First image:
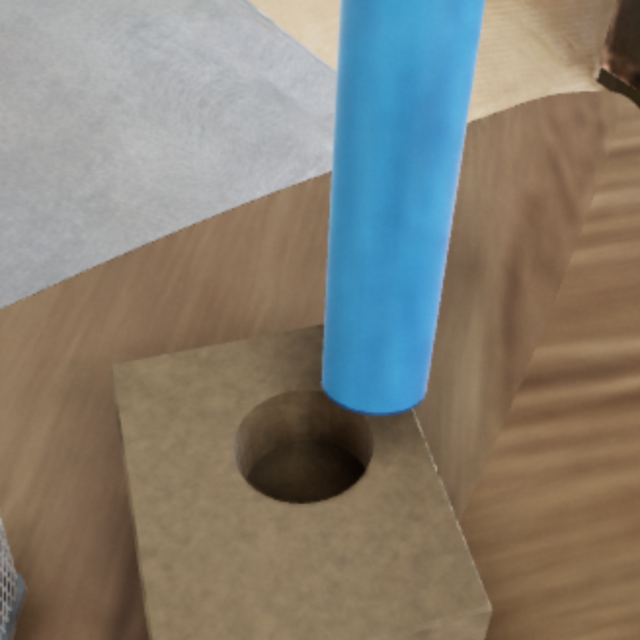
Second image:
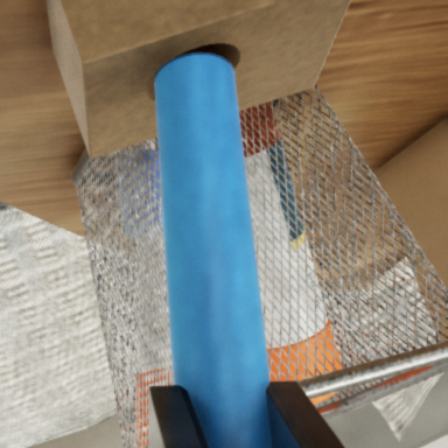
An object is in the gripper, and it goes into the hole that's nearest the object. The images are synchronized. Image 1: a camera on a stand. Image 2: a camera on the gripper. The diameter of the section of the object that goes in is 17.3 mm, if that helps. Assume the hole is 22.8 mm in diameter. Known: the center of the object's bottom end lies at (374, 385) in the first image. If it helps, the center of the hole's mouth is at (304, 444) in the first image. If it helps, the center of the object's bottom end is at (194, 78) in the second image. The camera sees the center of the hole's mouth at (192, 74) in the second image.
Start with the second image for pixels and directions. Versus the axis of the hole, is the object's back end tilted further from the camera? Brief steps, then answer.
If it were straight, the object would be seen about 65° from end-on
It's seen about 54° from end-on
Its back end leans 65 - 54 = 11° nearer to the camera, so its leading end points further from the camera
Answer: no

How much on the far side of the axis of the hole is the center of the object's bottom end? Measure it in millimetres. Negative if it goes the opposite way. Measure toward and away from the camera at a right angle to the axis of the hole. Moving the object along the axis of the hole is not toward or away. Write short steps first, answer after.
The second image: leading end at (194, 78), hole at (192, 74)
The first image: leading end at (374, 385), hole at (304, 444)
Let g be the gap along the axis, d the offset away from the second image's camera, and s the offset to the right in the second image
s ≈ -0.1 mm
In the second image it looks 1.0 mm out along the axis: 0.9 g + 0.43 d = 1.0
In the first image it looks 12.1 mm across the axis (right is positive): -0.91 d + 0.41 s = 12.1
Solving: g = 7.5 mm, d = -13.3 mm
Answer: -13.3

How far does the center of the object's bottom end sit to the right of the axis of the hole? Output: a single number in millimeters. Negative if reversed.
-0.1
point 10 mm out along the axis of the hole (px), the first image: (301, 407)
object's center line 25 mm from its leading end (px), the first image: (388, 245)
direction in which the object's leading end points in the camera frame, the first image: [-0.11, 0.82, 0.57]
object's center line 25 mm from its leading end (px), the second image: (203, 181)
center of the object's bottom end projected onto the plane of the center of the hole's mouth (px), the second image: (183, 48)
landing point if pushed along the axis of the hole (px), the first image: (373, 412)

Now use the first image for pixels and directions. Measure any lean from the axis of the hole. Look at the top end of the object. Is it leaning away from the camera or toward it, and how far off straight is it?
Away from the camera, 17 degrees
